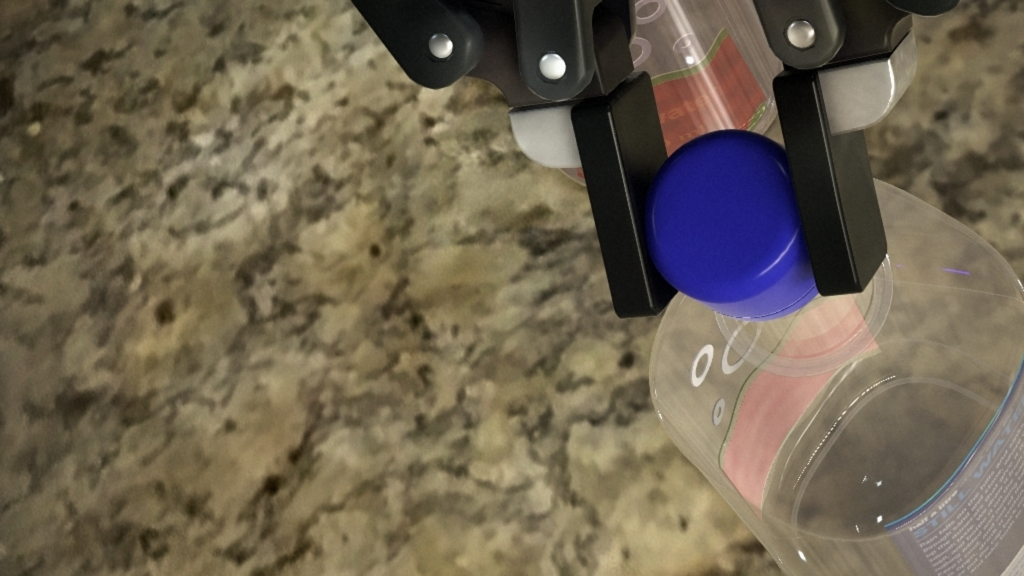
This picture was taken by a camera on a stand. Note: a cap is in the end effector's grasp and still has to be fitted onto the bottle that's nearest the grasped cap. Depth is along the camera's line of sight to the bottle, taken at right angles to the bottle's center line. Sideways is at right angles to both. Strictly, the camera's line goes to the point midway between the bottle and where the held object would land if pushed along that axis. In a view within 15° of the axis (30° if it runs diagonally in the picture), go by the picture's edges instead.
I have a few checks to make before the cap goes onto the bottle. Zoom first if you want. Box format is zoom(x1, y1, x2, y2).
zoom(630, 70, 930, 370)
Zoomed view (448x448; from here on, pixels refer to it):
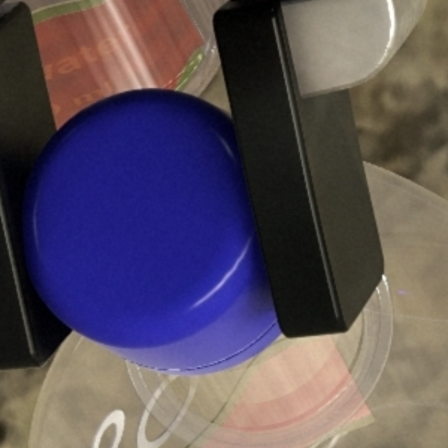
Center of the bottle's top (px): (222, 266)
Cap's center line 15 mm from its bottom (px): (148, 220)
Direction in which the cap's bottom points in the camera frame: [0.42, 0.16, 0.89]
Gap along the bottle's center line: 3.1 mm
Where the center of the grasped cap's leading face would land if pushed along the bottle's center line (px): (200, 254)
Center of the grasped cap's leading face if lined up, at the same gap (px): (216, 257)

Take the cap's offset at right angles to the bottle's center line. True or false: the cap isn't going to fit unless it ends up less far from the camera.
True

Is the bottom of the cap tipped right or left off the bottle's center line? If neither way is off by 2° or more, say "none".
Right

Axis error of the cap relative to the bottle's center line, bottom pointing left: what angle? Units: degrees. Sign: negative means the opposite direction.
-12

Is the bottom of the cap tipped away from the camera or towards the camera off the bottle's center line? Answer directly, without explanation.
Away
